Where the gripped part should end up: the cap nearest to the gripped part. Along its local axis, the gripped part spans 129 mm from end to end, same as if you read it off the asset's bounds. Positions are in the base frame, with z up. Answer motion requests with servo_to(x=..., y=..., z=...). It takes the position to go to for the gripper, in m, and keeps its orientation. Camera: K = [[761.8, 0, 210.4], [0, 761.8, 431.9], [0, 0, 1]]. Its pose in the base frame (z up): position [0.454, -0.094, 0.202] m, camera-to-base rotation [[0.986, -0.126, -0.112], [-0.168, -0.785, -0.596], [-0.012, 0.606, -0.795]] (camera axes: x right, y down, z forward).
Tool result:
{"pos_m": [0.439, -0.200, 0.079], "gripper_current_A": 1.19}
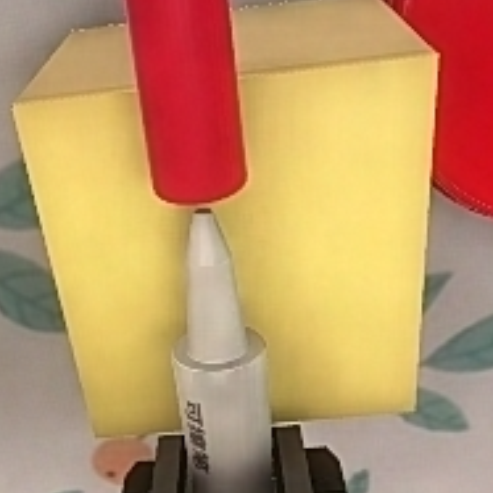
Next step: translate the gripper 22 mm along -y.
servo_to(x=0.439, y=-0.222, z=0.079)
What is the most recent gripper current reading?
1.19 A
